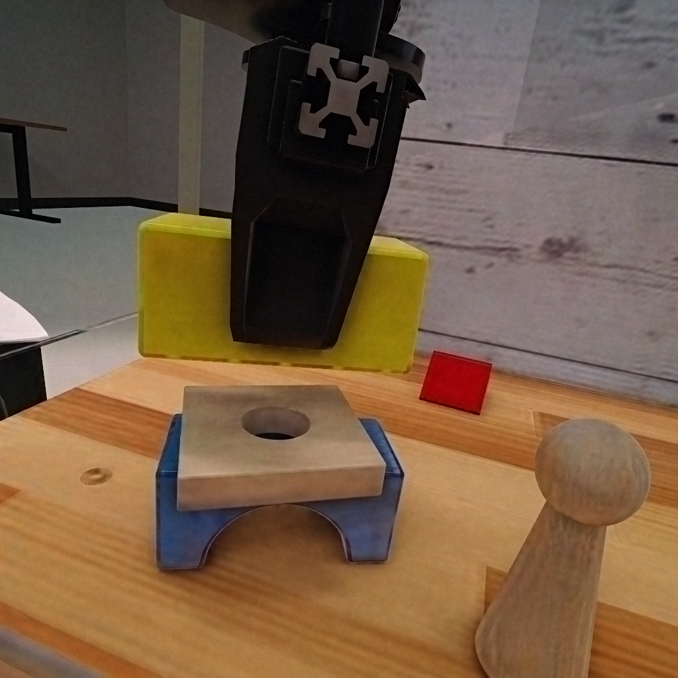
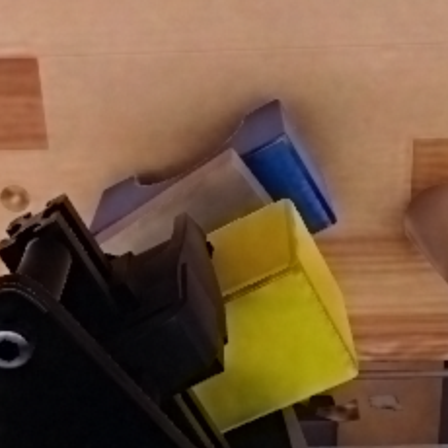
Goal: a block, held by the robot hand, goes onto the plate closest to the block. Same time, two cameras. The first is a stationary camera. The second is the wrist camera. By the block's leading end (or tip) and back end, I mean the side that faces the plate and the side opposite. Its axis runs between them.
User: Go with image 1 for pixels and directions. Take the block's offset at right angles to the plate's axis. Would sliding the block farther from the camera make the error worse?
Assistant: Yes
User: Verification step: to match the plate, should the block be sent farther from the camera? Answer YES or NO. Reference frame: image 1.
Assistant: NO
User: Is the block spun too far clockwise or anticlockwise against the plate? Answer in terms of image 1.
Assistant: clockwise
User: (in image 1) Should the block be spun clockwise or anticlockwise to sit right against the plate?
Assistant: anticlockwise
